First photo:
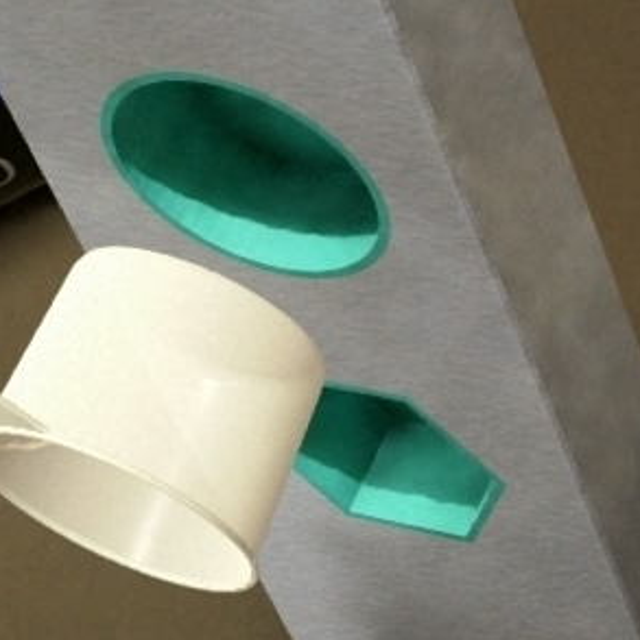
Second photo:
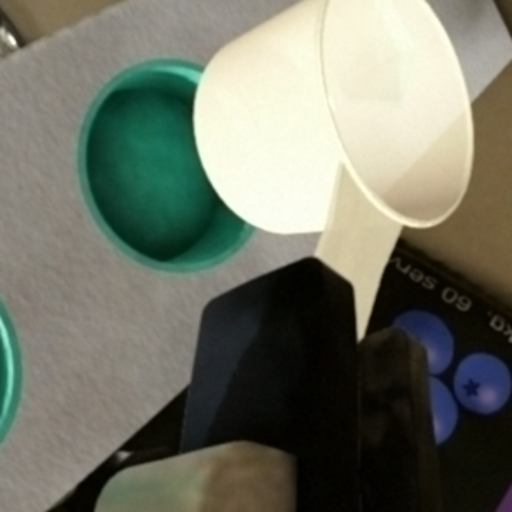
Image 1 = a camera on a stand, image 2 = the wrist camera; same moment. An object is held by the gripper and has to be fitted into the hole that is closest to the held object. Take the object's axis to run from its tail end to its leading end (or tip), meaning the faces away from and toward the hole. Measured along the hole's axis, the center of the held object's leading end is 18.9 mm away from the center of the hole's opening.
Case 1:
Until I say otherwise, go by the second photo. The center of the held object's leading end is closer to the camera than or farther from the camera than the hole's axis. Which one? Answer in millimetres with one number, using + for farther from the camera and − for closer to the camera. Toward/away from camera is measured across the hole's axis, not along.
13.5

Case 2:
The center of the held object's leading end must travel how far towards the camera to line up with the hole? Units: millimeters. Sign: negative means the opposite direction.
13.5

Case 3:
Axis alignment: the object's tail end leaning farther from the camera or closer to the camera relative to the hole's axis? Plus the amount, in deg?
Farther, 9 degrees

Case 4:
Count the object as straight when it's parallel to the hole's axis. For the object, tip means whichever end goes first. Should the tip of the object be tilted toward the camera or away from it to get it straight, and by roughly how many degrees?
Away from the camera, 9°

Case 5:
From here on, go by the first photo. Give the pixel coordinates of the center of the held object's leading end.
(202, 314)

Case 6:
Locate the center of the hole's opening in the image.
(243, 177)

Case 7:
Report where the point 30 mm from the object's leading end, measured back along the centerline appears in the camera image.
(127, 476)

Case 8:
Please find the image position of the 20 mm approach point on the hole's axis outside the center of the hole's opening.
(191, 273)

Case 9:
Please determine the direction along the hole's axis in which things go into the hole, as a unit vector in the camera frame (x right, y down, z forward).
[0.46, -0.73, 0.51]

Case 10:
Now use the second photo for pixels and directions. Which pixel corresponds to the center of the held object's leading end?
(270, 134)

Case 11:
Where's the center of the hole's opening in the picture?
(181, 163)

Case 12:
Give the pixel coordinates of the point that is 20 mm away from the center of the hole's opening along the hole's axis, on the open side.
(224, 149)

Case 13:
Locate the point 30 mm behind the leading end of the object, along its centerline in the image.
(380, 100)

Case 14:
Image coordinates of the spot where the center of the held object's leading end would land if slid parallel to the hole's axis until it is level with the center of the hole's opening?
(226, 148)

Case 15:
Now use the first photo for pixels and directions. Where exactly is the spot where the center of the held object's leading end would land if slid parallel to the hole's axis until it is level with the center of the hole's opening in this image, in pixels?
(249, 226)

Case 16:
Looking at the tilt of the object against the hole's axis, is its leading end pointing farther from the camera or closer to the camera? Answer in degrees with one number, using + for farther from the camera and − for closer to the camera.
-8

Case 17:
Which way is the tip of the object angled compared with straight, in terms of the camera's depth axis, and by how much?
Toward the camera, 8°

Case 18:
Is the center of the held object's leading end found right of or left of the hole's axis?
Right

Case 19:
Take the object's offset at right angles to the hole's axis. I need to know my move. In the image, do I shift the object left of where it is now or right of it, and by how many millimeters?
Left of it, 4.6 mm
